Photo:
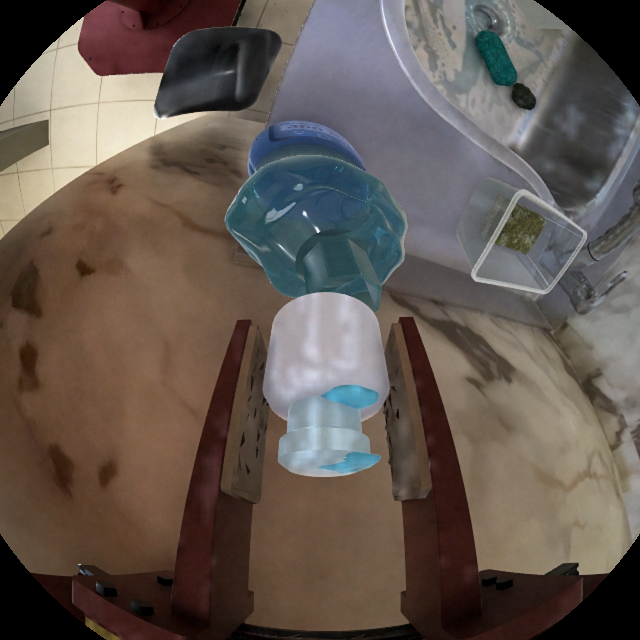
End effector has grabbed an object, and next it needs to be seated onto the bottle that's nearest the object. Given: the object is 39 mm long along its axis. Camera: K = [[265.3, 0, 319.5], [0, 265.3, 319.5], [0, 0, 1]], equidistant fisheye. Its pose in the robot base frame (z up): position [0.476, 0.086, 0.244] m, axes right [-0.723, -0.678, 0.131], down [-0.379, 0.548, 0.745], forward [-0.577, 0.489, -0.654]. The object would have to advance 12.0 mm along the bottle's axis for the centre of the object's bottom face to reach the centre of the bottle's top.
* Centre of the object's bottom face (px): x=325, y=334
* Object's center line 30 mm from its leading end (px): x=326, y=433
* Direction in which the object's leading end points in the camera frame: [0.00, -0.70, 0.72]
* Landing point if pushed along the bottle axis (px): x=320, y=305
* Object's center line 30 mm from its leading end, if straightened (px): x=344, y=435

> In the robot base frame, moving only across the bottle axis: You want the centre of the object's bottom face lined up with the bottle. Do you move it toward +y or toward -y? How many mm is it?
-y, 5.2 mm

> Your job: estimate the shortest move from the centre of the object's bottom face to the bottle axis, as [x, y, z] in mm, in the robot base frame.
[-6.3, -5.2, 0.0]

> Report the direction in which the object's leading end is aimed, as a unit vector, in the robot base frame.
[-0.15, -0.03, -0.99]

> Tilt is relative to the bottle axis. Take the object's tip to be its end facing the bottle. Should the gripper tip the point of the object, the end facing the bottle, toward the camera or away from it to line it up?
Toward the camera

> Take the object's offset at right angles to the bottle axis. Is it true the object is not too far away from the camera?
Yes

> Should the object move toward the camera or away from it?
away

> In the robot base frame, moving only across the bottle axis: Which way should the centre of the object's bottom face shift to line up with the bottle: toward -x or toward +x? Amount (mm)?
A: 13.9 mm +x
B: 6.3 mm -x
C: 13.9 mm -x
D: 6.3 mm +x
B
